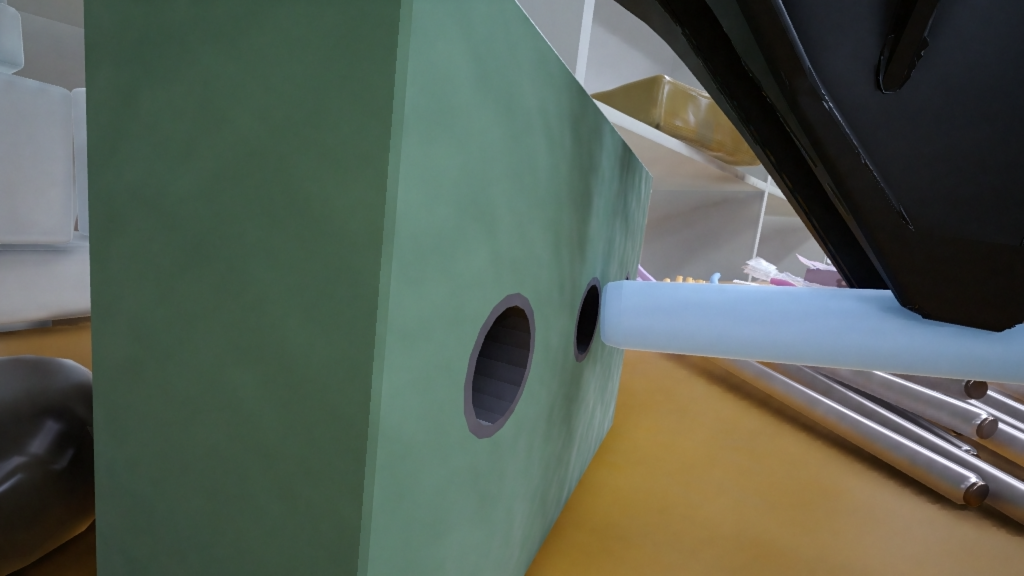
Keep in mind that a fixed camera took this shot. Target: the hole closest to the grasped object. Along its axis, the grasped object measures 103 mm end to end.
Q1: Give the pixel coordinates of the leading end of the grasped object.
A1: (603,313)

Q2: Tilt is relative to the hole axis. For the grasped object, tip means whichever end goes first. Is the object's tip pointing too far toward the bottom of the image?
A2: Yes

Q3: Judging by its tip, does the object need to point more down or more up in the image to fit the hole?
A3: up

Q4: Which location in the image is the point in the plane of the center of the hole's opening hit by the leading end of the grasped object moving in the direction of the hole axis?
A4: (591,310)

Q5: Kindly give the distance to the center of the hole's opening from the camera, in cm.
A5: 8.1 cm

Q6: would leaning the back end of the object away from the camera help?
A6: no

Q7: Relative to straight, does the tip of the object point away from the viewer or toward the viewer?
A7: toward

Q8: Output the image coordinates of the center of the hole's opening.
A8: (588,319)

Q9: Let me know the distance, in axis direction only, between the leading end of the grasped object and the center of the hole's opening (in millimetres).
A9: 2.4

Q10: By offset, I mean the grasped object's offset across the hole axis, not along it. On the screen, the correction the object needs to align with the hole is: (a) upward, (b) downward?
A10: (b) downward

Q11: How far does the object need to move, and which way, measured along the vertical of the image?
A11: 1.8 mm toward the bottom

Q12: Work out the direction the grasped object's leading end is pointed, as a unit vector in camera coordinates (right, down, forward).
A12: [-0.95, -0.05, 0.30]
